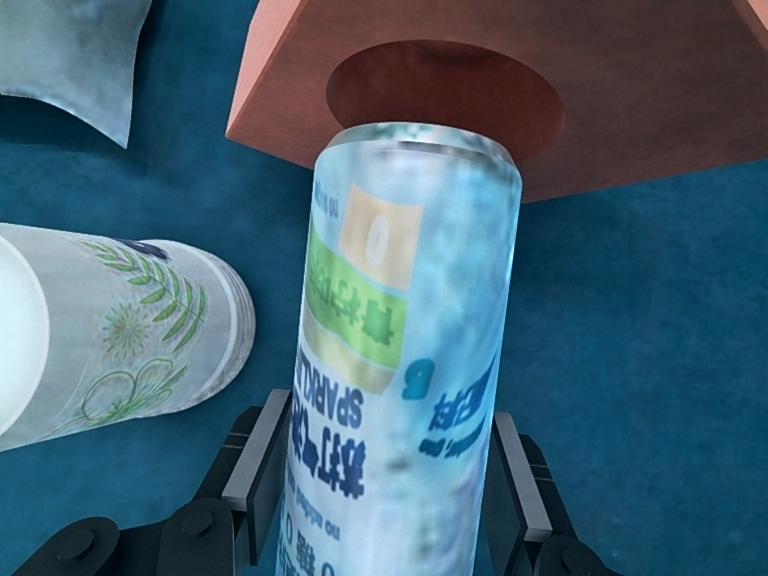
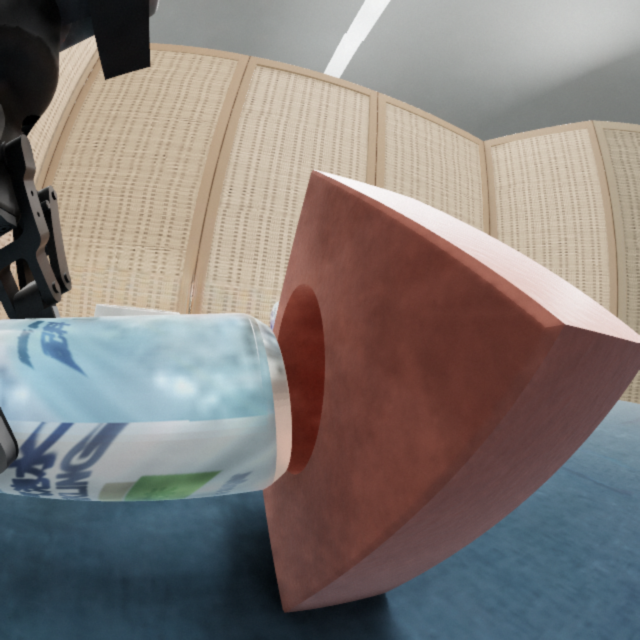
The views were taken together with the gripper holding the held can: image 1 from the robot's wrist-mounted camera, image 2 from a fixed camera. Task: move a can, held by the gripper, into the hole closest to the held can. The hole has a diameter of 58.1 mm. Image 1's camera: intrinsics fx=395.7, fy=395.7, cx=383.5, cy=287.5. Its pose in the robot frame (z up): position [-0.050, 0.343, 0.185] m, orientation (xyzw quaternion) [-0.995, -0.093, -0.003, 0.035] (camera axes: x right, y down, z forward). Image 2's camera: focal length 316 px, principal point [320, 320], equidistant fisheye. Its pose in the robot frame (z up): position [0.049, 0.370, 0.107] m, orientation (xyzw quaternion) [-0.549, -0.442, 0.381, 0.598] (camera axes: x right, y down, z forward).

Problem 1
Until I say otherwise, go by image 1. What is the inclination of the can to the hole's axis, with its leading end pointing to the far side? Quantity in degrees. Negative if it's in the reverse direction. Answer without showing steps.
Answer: -8
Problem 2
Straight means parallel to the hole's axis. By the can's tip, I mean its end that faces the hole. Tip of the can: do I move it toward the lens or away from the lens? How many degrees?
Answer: Away from the lens, 8°
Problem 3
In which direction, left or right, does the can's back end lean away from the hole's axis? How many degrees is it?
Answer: right, 4 deg
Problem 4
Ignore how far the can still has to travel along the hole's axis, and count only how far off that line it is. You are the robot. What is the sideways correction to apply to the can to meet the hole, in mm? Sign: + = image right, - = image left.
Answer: +3.7 mm
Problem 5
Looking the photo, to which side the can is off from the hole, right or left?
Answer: Left
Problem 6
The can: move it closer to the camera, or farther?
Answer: Closer
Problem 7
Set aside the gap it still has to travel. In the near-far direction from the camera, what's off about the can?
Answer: It's too far from the camera.
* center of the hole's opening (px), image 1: [439, 122]
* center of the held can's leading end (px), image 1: [419, 154]
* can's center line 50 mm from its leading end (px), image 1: [399, 335]
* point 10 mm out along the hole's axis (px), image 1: [432, 160]
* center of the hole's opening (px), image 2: [291, 378]
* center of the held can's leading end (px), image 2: [269, 399]
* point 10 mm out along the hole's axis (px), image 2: [259, 376]
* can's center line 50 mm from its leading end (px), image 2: [110, 408]
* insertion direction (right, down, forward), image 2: [0.94, 0.11, 0.32]
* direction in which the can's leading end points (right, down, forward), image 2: [0.92, -0.02, 0.39]
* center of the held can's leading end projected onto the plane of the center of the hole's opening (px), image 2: [286, 400]
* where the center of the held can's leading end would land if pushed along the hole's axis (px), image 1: [423, 134]
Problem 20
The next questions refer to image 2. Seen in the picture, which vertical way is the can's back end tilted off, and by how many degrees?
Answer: Down, 8°
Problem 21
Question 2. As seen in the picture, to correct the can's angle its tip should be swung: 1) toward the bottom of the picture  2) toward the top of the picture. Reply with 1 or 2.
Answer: 1
